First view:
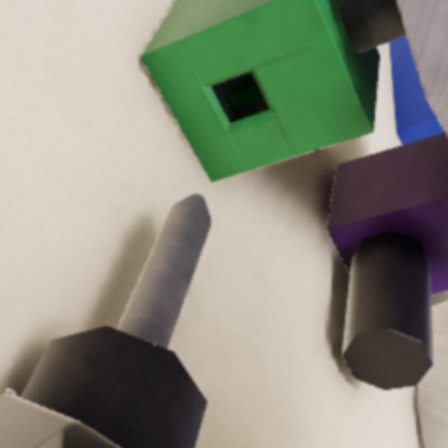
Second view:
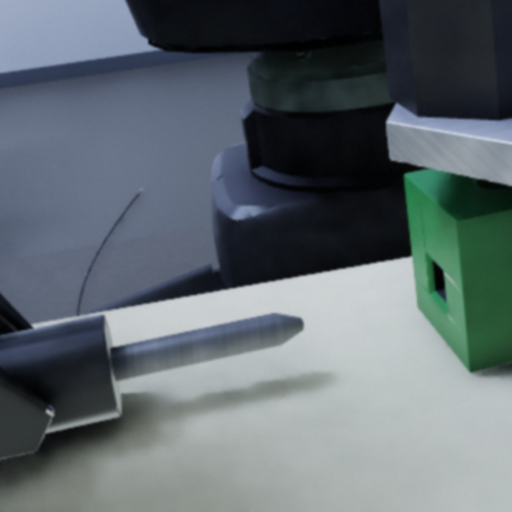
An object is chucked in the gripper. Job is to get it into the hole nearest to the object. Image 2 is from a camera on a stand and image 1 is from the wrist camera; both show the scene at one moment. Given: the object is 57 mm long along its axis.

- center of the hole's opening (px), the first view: (239, 99)
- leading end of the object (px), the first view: (197, 199)
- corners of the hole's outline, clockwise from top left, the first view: (208, 89), (249, 72), (269, 110), (229, 125)
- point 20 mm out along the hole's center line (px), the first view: (208, 179)
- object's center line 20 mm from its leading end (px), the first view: (151, 316)
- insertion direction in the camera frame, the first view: [0.25, -0.56, 0.79]
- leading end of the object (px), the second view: (303, 323)
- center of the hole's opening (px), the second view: (437, 282)
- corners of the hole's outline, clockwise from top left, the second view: (429, 257), (443, 272), (447, 309), (432, 293)
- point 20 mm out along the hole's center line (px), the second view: (316, 310)
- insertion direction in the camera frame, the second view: [0.97, -0.18, 0.15]
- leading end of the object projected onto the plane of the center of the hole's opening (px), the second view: (440, 292)
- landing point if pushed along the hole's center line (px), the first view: (233, 108)
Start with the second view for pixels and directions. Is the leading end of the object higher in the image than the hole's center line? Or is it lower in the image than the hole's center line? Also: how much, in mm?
lower, 1.5 mm
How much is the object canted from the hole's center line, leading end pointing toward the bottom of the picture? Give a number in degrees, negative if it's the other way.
1
